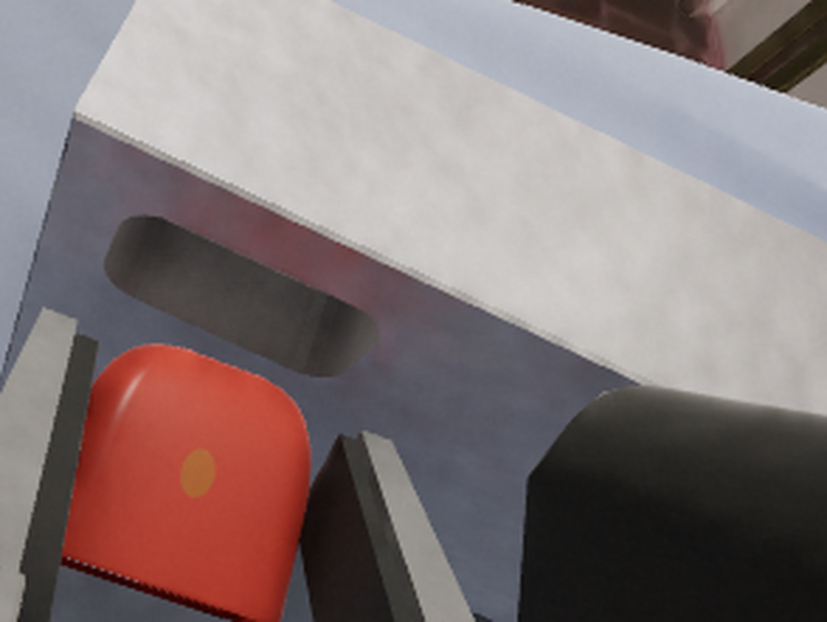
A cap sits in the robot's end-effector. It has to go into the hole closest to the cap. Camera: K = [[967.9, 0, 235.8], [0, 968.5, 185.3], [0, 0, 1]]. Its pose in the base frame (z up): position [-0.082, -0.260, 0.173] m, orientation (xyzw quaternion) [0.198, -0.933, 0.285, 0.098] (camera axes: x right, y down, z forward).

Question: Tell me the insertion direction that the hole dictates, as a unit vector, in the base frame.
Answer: [0.00, -1.00, 0.00]
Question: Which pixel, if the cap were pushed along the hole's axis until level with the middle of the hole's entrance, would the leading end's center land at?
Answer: [232, 318]
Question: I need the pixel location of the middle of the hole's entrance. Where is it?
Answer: [236, 302]
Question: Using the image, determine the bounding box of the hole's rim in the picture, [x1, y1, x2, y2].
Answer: [95, 201, 398, 387]
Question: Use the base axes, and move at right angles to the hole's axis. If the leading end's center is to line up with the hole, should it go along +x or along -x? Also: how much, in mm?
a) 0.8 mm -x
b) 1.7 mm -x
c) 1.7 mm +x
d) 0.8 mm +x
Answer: d
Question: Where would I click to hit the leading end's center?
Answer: [213, 368]
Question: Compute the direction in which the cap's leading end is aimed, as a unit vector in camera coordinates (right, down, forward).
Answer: [0.27, -0.85, 0.44]
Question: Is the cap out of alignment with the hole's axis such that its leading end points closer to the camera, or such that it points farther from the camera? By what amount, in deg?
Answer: 9° closer
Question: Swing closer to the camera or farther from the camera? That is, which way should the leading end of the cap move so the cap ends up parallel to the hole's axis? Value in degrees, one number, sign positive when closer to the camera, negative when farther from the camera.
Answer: -9
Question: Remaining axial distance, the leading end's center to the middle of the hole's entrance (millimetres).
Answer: 7.2 mm
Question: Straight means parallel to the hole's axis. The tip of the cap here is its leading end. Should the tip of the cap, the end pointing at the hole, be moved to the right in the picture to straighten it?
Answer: Yes
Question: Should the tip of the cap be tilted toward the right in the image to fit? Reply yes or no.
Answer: yes
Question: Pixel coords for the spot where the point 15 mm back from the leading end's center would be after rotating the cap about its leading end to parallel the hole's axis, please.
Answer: [169, 485]
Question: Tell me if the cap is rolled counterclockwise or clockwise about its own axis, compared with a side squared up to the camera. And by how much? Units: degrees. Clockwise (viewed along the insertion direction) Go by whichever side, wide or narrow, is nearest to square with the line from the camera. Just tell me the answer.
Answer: 12° clockwise
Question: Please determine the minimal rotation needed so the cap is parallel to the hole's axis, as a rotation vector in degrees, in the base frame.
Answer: [8, 0, -5]
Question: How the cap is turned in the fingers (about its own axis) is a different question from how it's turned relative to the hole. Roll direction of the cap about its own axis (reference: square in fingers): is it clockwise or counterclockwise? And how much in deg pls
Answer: 2° counterclockwise
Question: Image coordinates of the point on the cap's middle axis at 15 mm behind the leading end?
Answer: [175, 492]
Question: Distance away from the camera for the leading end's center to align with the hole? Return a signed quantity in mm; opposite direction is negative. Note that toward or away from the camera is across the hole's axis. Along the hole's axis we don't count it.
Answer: -4.4
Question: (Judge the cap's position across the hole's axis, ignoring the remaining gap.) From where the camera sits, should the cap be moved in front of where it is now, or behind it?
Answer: in front
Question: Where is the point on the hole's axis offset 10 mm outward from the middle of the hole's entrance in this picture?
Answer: [209, 374]
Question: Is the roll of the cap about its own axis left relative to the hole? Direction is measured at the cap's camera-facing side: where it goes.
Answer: no
